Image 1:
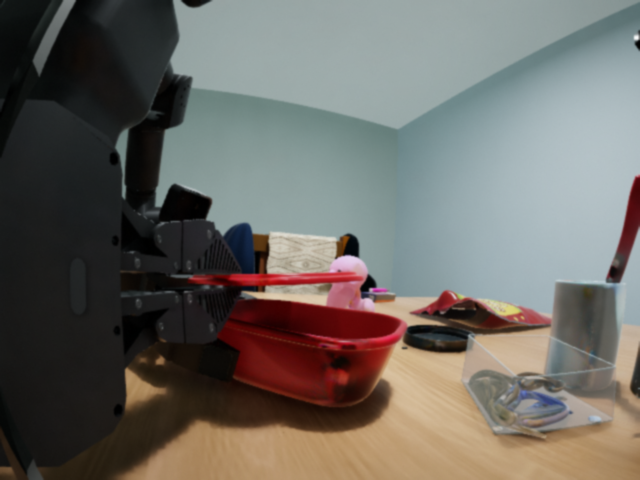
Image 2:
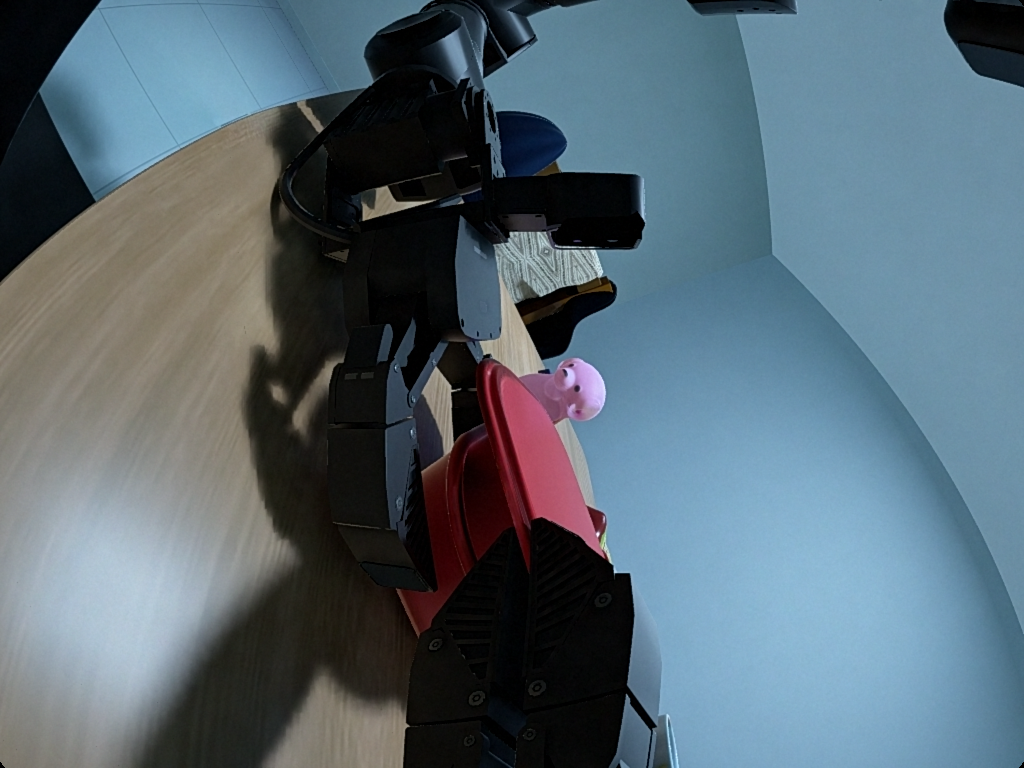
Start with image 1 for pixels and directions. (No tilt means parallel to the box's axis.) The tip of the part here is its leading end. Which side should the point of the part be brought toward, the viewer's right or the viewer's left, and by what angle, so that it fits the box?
The viewer's left, 6°
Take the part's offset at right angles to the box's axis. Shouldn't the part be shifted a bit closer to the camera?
Yes
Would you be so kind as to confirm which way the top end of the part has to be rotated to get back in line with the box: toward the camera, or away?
Toward
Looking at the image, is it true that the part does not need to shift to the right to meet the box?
No
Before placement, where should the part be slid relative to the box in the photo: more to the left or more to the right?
It should be slid more to the right.
